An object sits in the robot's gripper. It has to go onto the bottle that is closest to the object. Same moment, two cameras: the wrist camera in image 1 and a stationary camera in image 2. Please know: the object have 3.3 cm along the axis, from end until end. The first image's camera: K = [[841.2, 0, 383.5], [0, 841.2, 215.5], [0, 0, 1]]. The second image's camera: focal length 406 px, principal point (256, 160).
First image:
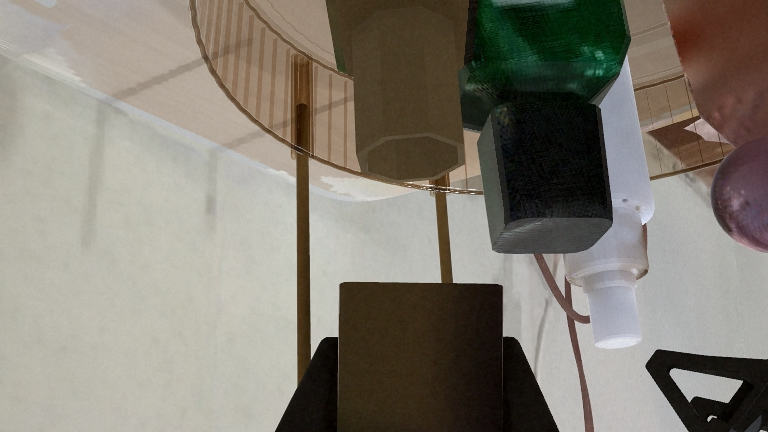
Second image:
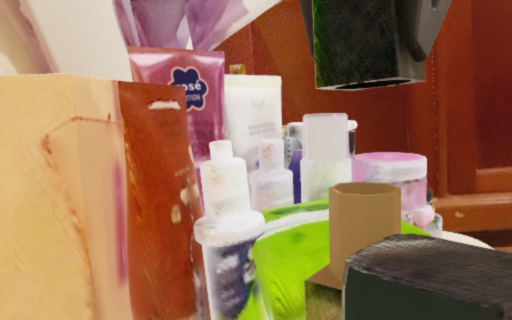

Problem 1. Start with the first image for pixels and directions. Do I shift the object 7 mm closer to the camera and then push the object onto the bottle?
Not yet. That move goes the wrong way. Tilt the object's tail end 4° right, pivoting on its leading end. Move the object 7 mm farther from the camera. Then slide it straight on.
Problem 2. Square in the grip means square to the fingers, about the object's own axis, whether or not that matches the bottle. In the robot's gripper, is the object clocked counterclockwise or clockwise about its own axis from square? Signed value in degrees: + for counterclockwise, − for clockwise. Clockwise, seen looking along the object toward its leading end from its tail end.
-2
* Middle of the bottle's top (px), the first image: (411, 159)
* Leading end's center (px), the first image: (420, 310)
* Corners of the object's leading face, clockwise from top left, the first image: (337, 281), (504, 283), (489, 334), (350, 332)
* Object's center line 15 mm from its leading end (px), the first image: (419, 392)
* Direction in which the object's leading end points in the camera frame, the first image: [0.02, -0.92, 0.40]
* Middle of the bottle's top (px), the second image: (364, 188)
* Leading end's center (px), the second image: (372, 84)
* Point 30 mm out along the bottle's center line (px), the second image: (364, 97)
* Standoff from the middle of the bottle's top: 34 mm
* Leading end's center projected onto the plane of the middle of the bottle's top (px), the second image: (371, 184)
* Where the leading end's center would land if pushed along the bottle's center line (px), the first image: (409, 142)
